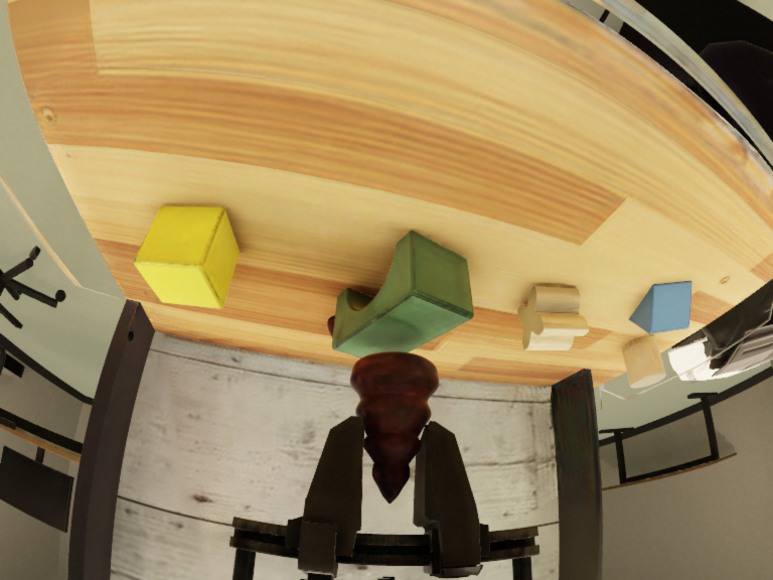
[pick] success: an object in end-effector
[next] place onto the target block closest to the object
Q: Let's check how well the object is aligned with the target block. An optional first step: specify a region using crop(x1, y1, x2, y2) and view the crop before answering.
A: crop(250, 160, 650, 560)
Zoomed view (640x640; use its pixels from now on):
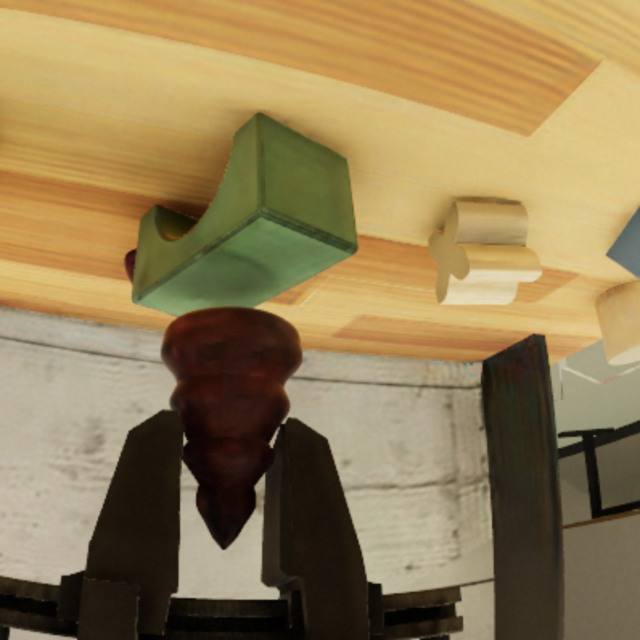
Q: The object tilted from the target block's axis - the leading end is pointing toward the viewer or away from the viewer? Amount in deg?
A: 0°
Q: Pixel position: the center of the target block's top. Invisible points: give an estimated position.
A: (234, 282)
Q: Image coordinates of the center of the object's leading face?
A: (232, 326)
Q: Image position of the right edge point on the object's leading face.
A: (294, 327)
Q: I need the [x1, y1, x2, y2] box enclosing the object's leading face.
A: [170, 301, 295, 346]
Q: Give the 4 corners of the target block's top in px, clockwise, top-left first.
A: (128, 304), (260, 211), (362, 253), (217, 328)
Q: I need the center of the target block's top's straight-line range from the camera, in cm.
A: 14.8 cm
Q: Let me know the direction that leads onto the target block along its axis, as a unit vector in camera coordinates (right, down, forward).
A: [0.03, -0.84, 0.54]
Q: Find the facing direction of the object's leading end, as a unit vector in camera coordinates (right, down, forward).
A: [0.04, -0.84, 0.53]
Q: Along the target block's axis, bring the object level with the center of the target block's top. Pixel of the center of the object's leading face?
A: (233, 278)
